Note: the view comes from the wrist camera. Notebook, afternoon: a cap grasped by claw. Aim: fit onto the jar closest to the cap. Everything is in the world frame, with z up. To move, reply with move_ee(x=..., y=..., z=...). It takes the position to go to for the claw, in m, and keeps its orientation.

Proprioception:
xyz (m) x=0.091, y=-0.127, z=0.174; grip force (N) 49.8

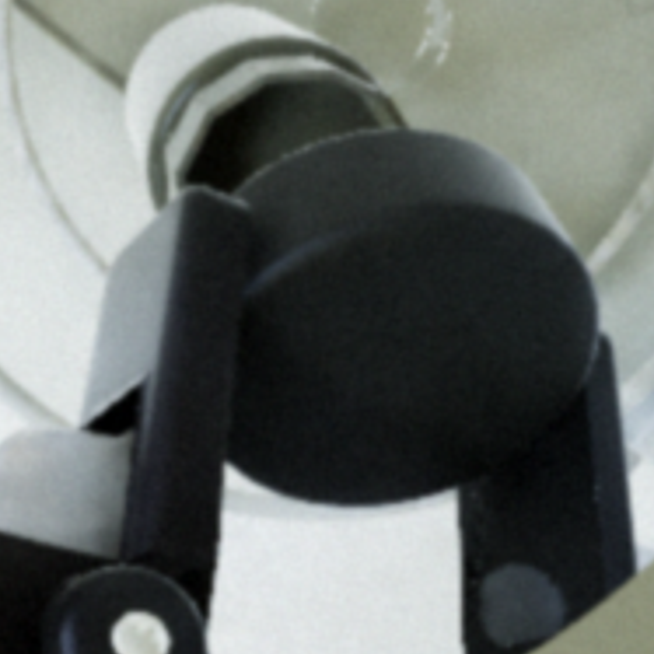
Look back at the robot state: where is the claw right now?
x=0.091, y=-0.127, z=0.174
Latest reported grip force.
49.8 N
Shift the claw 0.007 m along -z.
move_ee(x=0.091, y=-0.127, z=0.167)
